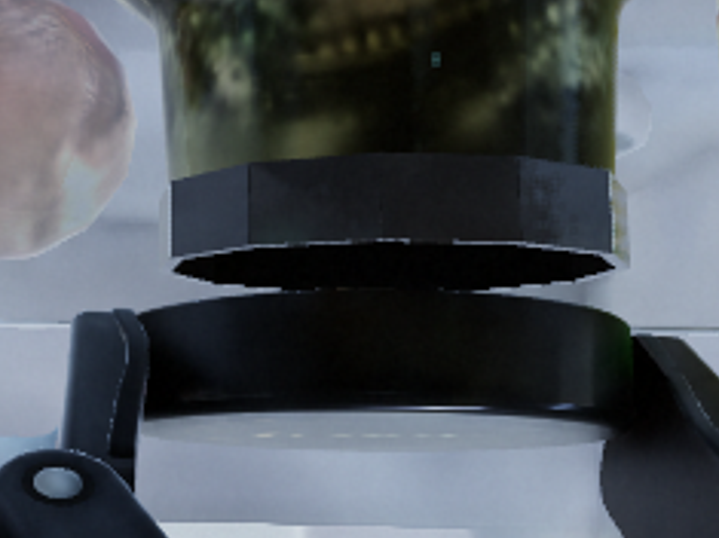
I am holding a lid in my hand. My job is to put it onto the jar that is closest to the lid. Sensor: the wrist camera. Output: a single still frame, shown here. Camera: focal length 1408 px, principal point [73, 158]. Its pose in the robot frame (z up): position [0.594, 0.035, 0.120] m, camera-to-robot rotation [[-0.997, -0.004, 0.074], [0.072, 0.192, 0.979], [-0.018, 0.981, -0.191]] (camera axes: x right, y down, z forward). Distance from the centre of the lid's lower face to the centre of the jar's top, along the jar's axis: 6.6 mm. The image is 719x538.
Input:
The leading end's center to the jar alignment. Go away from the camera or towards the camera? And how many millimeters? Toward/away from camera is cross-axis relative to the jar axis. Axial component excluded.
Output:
Unclear from this view: probably between 12.0 mm towards and 1.0 mm away. A closer look or another angle would help.
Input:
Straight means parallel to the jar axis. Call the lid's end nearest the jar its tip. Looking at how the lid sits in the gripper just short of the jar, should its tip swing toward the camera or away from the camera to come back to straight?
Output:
Its tip should swing 4.4° toward the camera.
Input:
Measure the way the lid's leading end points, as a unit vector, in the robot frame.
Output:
[0.00, 0.08, -1.00]
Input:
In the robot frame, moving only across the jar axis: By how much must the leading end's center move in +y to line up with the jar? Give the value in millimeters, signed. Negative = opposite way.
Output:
-6.3
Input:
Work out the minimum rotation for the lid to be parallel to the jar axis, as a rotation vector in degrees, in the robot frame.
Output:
[-4, 0, 0]
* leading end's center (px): [363, 332]
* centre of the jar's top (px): [386, 270]
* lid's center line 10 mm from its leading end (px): [366, 417]
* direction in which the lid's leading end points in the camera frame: [0.03, -0.96, 0.27]
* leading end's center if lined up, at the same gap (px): [387, 328]
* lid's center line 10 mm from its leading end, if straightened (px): [365, 417]
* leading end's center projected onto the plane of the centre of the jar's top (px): [362, 276]
